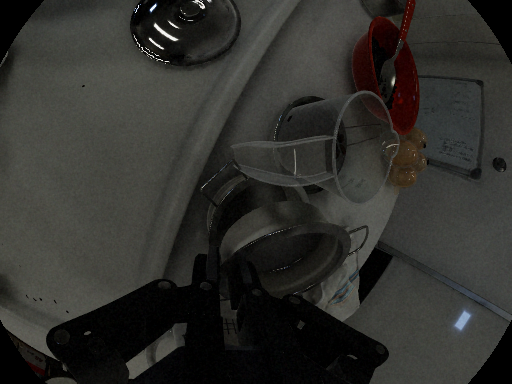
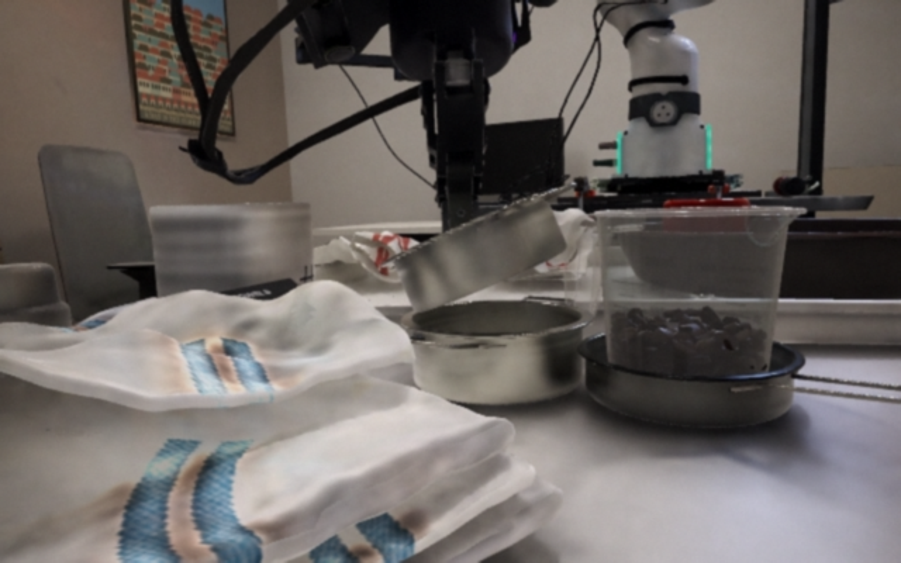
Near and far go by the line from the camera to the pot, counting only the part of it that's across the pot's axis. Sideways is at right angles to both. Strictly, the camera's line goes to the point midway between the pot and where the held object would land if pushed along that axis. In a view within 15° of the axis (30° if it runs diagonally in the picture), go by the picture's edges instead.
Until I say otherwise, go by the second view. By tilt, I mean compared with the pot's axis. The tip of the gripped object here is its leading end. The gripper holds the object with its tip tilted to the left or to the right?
The tip is tilted to the right.
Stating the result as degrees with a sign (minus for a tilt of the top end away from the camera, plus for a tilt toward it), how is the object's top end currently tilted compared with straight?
-4°
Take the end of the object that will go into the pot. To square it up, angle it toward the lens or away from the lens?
Away from the lens
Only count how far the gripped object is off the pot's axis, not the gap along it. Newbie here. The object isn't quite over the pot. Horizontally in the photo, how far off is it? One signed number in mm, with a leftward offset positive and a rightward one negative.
+2.2 mm
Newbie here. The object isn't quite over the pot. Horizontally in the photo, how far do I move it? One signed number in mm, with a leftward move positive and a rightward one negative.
-2.2 mm
